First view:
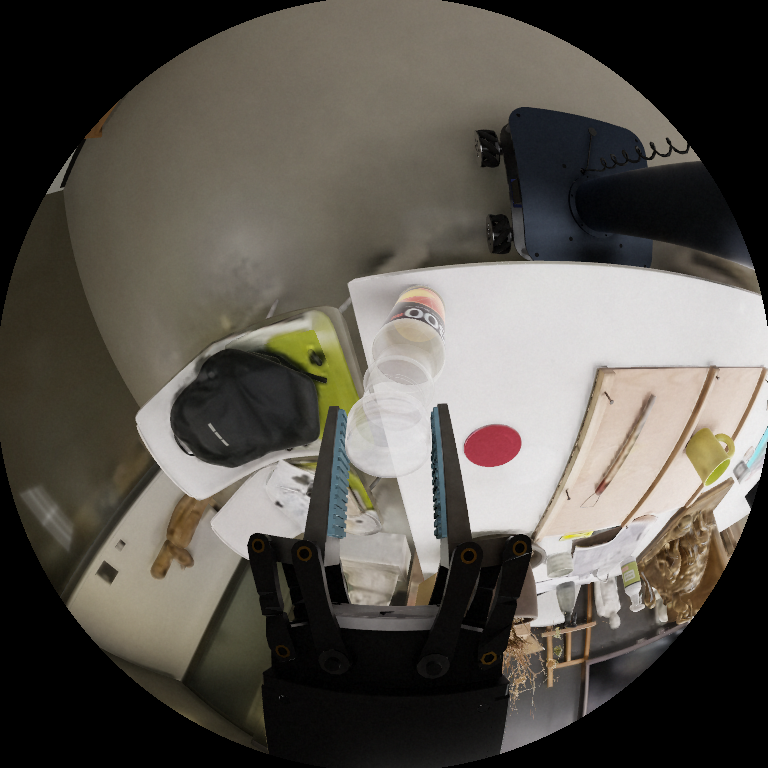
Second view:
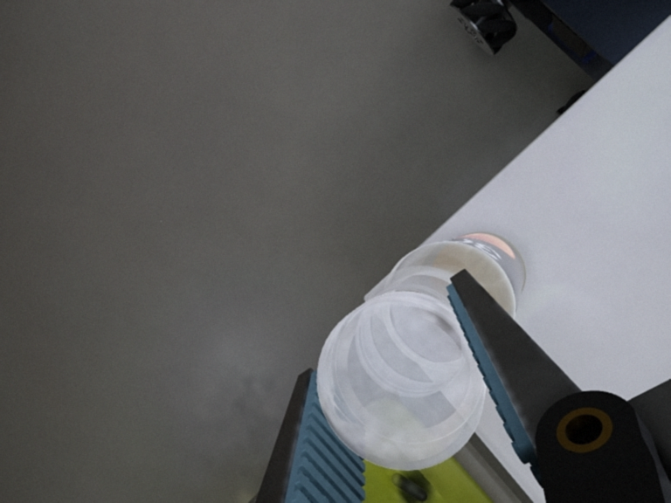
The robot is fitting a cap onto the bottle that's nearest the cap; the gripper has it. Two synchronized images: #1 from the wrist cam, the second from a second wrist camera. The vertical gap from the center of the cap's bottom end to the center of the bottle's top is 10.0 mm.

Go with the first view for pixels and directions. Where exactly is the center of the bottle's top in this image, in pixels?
[393, 404]

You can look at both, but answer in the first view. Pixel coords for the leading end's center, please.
[388, 423]

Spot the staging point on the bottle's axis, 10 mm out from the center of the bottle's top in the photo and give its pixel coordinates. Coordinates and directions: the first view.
[389, 416]

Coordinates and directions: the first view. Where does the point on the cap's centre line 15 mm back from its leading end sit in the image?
[388, 444]

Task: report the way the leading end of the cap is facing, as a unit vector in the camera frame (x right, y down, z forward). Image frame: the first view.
[0.02, -0.52, 0.85]

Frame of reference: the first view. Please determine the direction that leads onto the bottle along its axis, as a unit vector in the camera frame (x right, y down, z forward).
[0.21, -0.53, 0.82]

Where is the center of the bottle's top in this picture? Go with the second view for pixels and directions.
[408, 341]

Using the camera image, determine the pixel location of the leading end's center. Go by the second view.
[406, 367]

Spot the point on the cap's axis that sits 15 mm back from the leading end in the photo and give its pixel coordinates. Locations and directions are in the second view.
[398, 380]

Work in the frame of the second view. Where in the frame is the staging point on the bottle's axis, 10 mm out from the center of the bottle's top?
[398, 350]

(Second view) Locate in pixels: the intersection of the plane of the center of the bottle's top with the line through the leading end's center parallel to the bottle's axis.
[415, 356]

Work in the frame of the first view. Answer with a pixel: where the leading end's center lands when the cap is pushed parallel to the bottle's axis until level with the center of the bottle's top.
[392, 411]

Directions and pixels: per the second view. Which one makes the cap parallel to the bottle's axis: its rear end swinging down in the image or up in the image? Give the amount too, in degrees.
7° down

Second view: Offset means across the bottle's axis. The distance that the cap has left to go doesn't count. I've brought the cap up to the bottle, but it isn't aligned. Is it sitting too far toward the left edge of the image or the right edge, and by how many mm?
The right edge, 2.3 mm

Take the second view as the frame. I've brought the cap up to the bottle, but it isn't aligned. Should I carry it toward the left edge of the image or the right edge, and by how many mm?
The left edge, 2.3 mm

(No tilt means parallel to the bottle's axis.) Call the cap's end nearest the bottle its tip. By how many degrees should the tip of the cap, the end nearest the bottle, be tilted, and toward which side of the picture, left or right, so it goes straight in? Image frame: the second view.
8° to the right

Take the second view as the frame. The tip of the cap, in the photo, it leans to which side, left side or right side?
left

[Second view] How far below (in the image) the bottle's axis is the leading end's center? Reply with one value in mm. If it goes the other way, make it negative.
4.5
